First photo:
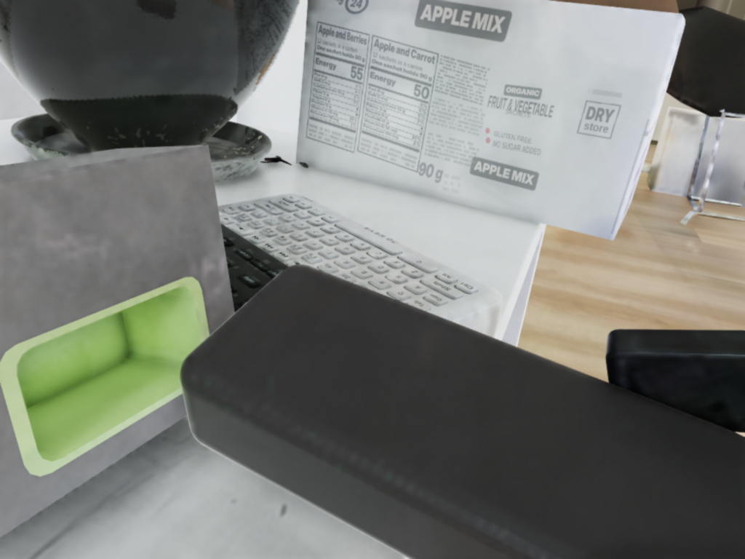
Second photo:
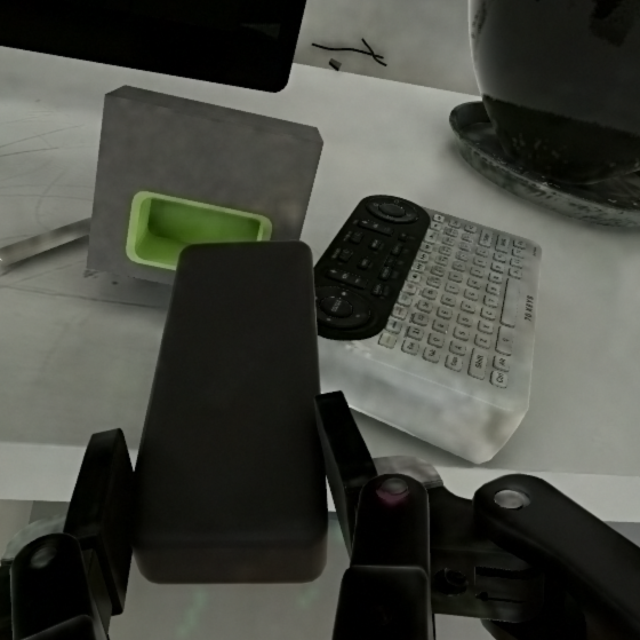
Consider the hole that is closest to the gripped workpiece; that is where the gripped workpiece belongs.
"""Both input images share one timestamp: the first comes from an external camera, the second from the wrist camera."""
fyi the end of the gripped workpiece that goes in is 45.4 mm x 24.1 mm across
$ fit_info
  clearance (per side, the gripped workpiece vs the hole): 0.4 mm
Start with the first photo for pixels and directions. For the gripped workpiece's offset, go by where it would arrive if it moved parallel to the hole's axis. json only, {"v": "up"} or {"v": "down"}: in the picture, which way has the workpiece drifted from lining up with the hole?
{"v": "up"}

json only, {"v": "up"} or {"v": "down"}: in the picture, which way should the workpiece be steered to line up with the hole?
{"v": "down"}

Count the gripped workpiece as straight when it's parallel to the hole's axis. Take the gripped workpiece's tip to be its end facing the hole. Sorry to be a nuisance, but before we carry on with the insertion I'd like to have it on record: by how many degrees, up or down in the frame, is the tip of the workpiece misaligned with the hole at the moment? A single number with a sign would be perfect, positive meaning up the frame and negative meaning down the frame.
+13°

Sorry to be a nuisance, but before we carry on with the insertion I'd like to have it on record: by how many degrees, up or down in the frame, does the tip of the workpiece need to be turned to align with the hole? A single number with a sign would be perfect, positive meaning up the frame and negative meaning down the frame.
-13°

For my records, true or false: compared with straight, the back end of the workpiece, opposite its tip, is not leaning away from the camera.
False

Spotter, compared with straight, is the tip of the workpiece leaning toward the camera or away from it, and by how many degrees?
Toward the camera, 11°

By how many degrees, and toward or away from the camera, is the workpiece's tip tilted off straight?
11 degrees, toward the camera.

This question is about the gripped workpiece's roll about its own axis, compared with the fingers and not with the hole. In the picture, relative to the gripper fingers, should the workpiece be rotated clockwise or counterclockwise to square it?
It should be rotated counterclockwise.

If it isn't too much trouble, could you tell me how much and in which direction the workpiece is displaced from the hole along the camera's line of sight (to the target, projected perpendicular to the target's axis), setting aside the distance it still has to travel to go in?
16.3 mm away from the camera

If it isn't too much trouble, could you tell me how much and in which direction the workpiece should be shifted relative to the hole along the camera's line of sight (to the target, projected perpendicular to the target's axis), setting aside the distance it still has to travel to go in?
16.3 mm toward the camera

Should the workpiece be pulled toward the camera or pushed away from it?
pulled

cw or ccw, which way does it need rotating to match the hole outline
cw
